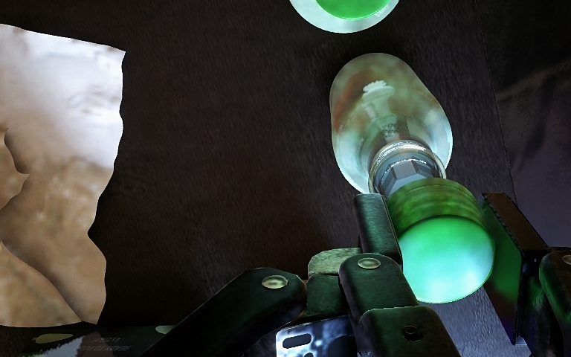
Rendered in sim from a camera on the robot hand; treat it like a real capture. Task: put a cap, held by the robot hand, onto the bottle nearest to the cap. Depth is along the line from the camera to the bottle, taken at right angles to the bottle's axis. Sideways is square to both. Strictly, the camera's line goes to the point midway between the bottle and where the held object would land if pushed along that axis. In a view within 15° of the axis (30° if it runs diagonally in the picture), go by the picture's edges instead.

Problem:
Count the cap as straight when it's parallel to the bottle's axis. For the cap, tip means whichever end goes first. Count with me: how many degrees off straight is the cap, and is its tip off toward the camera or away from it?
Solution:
10 degrees, toward the camera.

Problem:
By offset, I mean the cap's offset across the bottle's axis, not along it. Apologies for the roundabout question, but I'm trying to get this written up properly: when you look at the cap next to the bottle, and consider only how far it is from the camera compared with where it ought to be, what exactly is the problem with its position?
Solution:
It's too close to the camera

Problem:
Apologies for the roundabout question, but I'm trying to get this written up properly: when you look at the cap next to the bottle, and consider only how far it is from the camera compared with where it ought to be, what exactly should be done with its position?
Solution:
Move it farther from the camera
